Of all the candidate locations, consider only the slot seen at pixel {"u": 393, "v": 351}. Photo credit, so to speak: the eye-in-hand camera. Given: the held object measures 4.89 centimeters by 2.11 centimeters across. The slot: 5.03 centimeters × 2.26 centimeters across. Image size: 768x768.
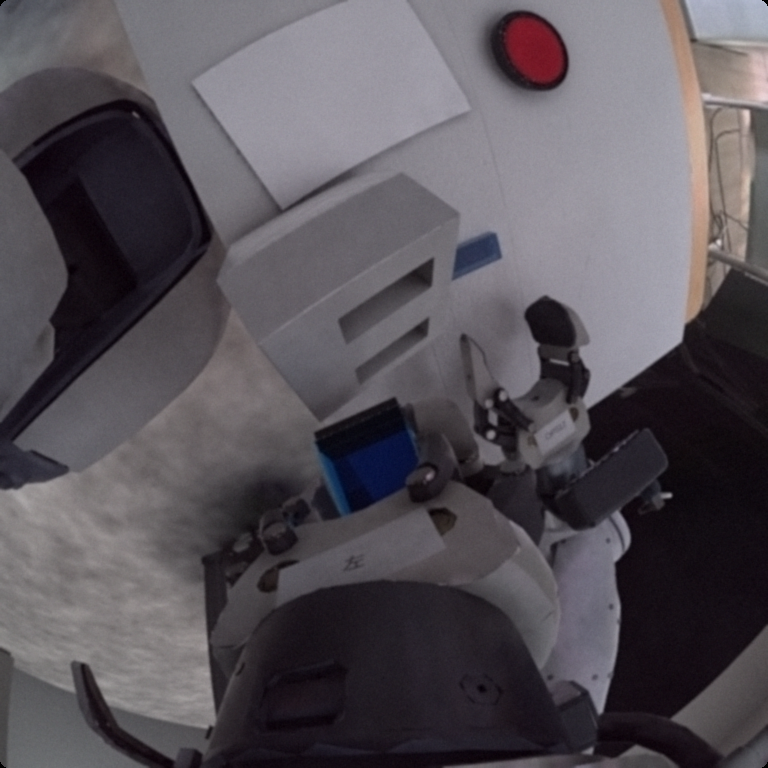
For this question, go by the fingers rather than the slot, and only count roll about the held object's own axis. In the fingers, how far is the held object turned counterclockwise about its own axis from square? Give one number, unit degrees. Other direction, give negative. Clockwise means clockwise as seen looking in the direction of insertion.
-1
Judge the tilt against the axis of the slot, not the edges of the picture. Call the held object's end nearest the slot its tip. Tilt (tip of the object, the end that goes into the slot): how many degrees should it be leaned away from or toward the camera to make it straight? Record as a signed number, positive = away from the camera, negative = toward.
-13°
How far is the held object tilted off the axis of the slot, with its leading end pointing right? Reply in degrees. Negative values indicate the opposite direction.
14
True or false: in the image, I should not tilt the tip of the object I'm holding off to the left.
False
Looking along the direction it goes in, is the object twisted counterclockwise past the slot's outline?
Yes.
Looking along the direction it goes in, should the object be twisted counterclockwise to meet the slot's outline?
No.
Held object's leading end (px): (358, 420)
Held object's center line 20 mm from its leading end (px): (370, 452)
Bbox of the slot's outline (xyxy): [354, 316, 429, 385]
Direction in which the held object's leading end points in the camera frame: [-0.34, -0.78, 0.52]
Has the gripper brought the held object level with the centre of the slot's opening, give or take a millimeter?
No
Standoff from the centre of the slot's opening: 1.76 cm
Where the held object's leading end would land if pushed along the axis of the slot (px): (339, 395)
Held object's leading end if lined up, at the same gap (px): (414, 374)
